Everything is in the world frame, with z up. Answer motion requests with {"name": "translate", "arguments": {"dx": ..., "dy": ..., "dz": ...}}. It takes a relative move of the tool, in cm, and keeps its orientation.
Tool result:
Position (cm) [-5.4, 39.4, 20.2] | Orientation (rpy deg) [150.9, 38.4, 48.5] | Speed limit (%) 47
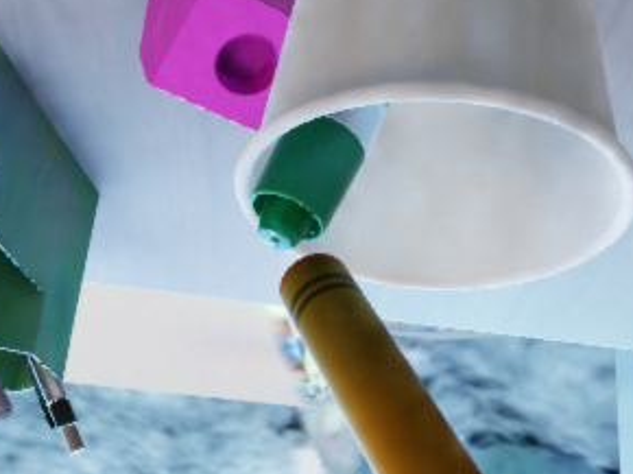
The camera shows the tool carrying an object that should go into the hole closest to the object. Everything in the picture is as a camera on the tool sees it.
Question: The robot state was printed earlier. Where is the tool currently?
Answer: [-5.4, 39.4, 20.2]
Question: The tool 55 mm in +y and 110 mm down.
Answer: {"name": "translate", "arguments": {"dx": 0.0, "dy": 5.5, "dz": -11.0}}
